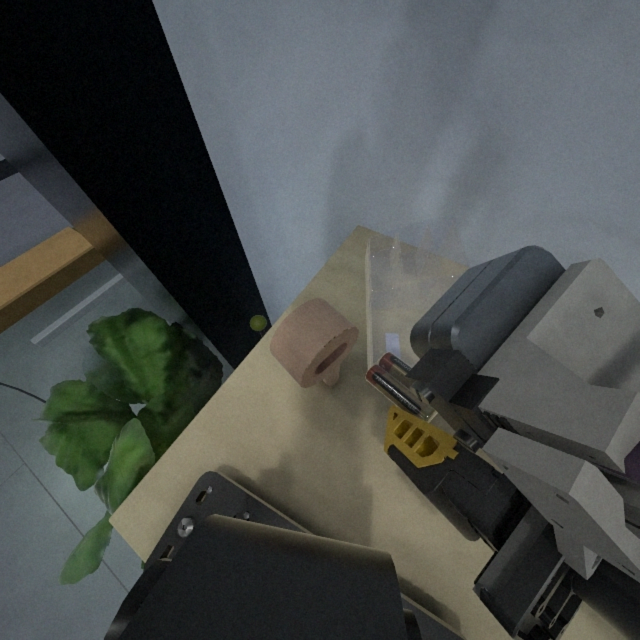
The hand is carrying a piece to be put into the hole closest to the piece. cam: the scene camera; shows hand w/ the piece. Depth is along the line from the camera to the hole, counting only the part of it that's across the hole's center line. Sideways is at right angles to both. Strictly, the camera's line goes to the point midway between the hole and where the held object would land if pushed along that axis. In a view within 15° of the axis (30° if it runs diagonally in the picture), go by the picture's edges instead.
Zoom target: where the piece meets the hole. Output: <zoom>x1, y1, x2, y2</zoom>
<zoom>270, 290, 460, 480</zoom>
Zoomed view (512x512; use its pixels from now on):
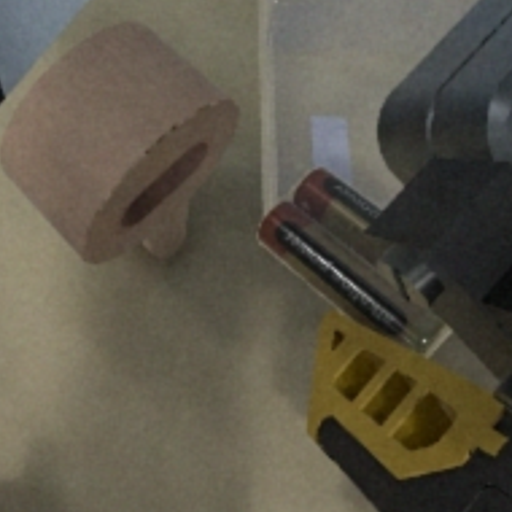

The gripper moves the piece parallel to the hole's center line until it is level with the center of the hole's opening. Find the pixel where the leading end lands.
(222, 141)

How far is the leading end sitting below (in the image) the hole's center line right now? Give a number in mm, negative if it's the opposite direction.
-20.1

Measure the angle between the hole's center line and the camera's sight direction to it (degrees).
74°

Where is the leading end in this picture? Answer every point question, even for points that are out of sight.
(287, 200)

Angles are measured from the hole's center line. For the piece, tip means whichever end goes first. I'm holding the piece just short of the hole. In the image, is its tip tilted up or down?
Down

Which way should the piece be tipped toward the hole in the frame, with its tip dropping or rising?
rising

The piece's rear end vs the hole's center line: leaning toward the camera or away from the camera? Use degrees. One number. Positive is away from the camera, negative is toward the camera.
-13

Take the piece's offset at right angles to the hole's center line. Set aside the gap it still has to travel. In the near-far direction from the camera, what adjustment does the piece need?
Move it nearer the camera.

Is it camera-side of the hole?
No.

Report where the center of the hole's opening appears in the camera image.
(165, 185)

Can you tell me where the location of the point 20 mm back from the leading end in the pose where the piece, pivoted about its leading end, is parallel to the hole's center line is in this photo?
(345, 251)
